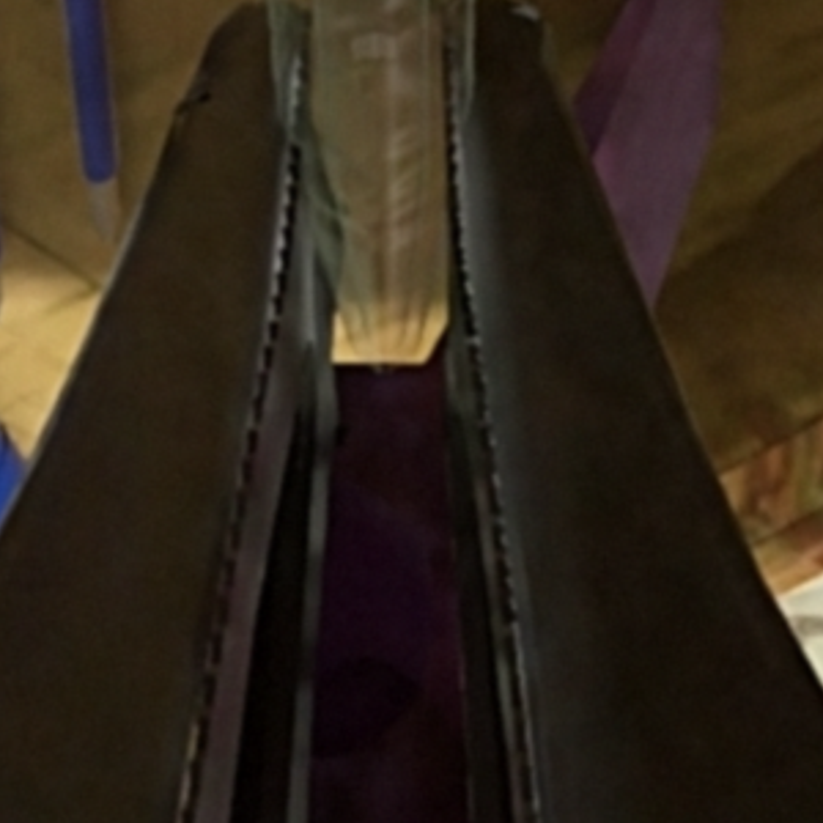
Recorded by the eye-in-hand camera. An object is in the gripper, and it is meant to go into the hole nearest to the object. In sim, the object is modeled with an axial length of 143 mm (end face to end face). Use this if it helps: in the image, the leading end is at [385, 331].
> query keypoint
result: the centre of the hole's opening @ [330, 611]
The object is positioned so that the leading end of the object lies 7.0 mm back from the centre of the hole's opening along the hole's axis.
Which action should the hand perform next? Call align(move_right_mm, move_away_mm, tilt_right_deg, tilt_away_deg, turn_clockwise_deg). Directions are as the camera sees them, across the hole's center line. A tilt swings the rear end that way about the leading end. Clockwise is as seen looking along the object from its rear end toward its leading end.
align(-5.0, -8.2, -3, -1, 0)
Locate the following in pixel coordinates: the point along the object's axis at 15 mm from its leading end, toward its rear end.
[379, 153]
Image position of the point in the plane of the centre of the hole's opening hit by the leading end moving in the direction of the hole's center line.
[394, 401]
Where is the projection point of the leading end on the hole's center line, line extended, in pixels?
[318, 542]
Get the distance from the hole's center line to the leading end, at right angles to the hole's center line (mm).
9.6
